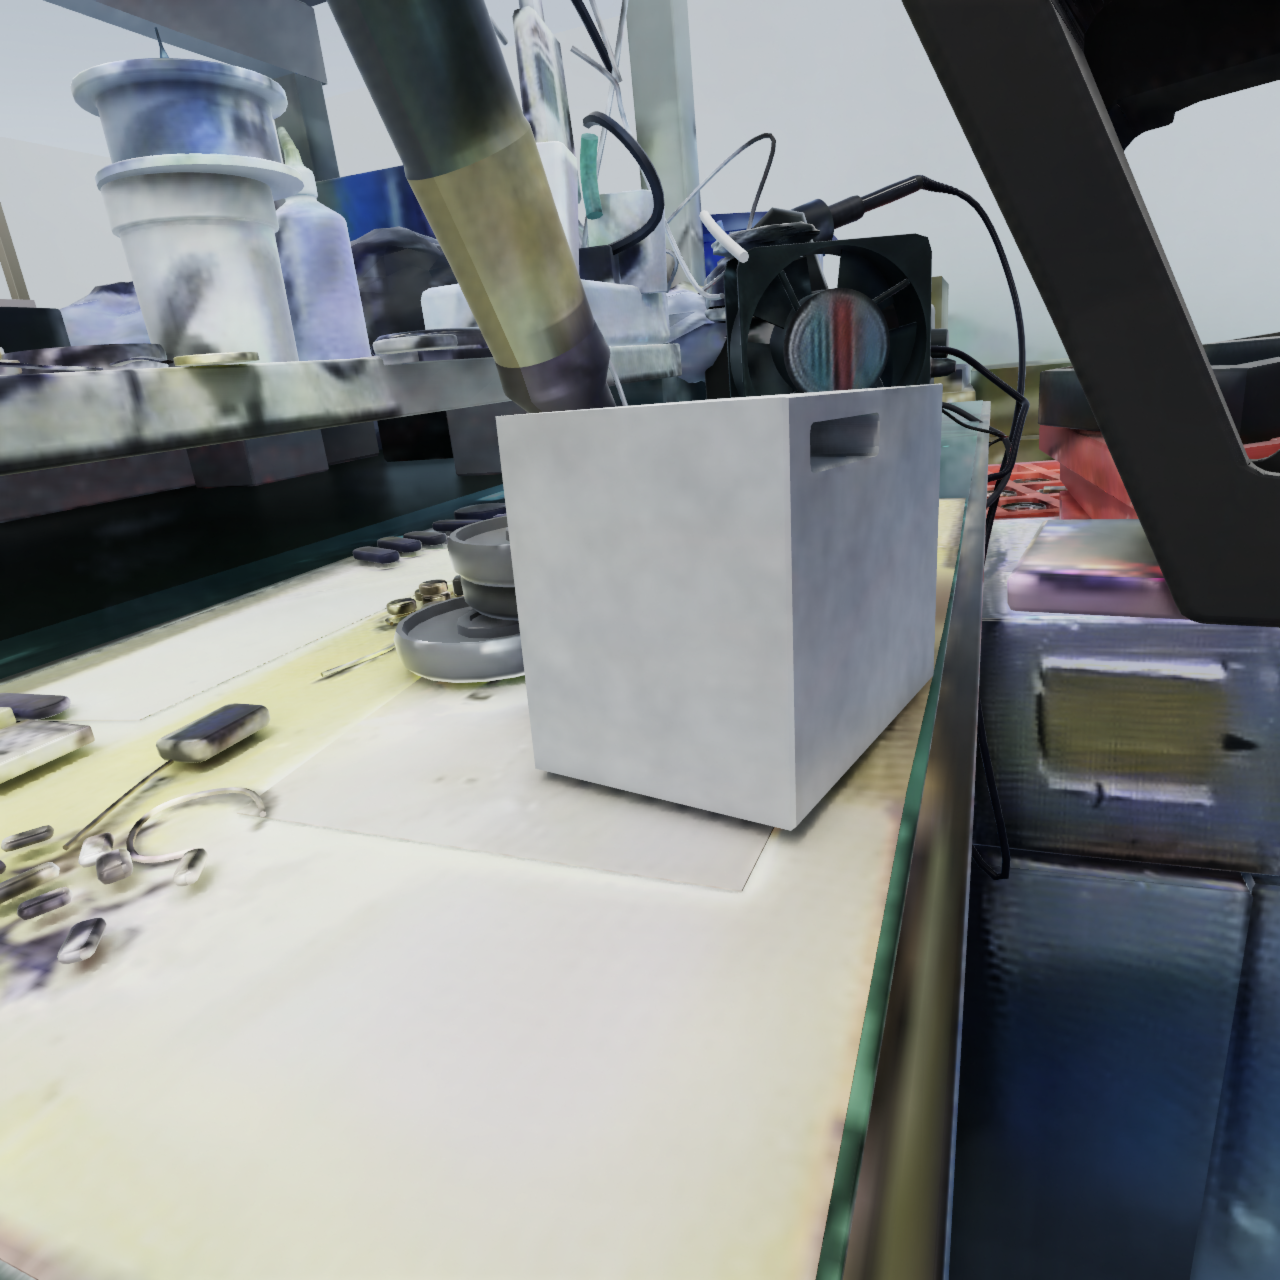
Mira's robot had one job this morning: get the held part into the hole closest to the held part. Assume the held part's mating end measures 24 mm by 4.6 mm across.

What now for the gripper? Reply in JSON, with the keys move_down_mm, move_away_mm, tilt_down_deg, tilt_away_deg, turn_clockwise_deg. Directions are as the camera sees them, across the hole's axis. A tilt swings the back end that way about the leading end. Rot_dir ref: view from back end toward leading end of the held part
{"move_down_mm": -15.2, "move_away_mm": -7.1, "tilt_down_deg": 2, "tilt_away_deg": 0, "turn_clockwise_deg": 8}
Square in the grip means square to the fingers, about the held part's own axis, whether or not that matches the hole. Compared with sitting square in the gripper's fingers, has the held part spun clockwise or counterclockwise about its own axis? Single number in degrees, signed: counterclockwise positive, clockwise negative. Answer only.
+11
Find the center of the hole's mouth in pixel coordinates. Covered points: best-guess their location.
[848, 440]
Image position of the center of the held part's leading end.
[1024, 562]
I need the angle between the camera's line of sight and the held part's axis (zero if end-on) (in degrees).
81
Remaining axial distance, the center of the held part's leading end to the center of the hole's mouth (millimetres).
21.3 mm
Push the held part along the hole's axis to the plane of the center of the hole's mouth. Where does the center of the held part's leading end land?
[860, 554]
